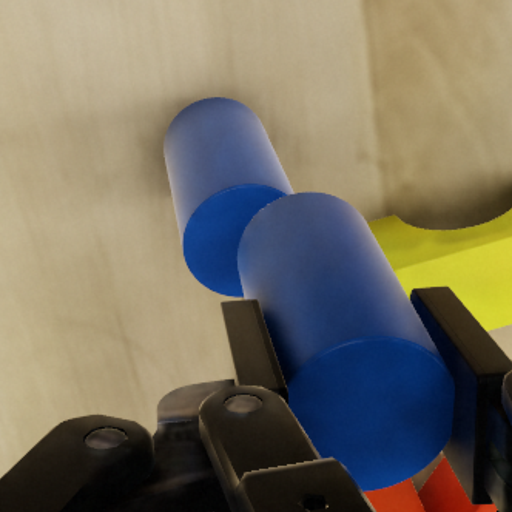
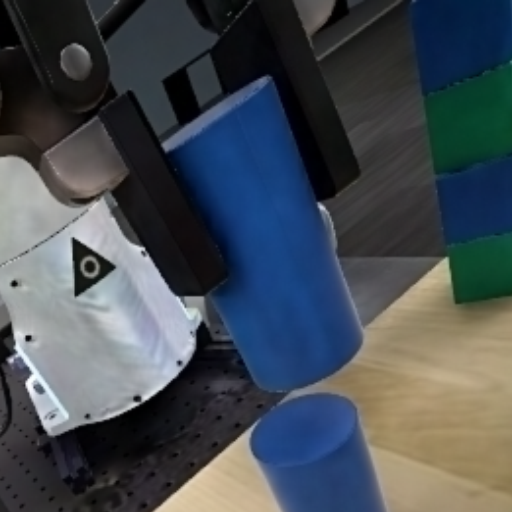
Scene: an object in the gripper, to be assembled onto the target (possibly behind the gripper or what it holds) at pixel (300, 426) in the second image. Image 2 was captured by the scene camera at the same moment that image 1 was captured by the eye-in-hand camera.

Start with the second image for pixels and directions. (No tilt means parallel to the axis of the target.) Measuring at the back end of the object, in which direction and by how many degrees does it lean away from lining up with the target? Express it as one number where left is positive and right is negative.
+3.6°

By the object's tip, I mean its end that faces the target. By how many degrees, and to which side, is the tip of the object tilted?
3.6° to the right

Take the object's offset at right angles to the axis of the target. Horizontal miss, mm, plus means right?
7.6 mm

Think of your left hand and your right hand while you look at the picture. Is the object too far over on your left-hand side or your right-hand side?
It's too far over on the right-hand side.

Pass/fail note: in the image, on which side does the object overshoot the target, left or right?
Right

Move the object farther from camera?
No

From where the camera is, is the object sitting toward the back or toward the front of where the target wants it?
back

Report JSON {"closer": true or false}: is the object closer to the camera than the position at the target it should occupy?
{"closer": false}

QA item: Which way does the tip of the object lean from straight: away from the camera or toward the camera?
The tip leans 1.7° toward the camera.

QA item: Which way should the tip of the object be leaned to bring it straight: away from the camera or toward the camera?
The tip should be leaned 1.7° away from the camera.
